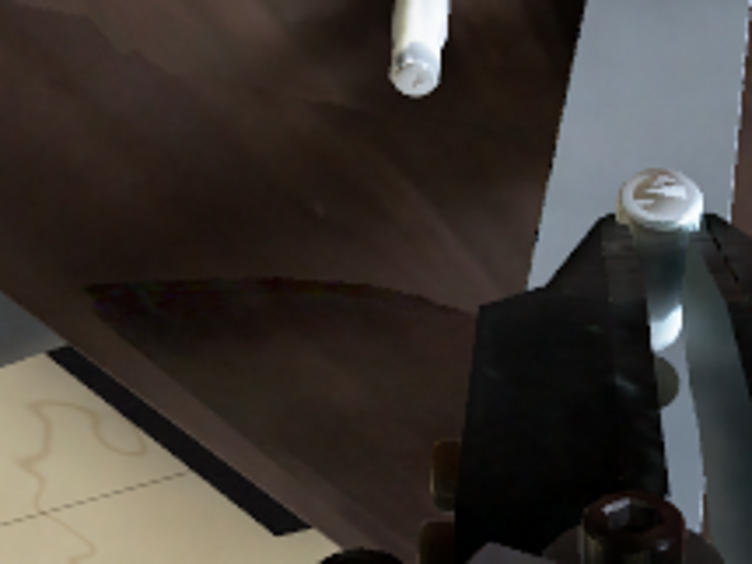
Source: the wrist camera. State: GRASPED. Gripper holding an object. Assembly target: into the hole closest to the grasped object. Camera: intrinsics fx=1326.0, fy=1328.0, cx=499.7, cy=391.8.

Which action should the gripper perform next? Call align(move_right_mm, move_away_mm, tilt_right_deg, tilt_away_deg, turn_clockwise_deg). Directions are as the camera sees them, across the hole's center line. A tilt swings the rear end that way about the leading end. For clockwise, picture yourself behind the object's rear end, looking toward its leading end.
align(0.1, 6.5, 1, -1, 0)
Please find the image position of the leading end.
(647, 328)
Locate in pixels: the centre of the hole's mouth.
(641, 381)
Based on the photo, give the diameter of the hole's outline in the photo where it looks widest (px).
76 px
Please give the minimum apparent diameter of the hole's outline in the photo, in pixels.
61 px
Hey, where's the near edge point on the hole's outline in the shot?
(638, 412)
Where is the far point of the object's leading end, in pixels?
(650, 303)
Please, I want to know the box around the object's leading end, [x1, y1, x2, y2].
[614, 303, 680, 354]
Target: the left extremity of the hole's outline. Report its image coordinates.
(603, 377)
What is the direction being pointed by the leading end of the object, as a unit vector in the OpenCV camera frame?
[0.03, 0.60, 0.80]
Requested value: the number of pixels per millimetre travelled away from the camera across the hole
6.8
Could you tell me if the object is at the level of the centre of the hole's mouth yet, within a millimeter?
No
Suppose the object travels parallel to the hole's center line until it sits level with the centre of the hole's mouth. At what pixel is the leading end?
(636, 427)
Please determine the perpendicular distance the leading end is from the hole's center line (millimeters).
7 mm
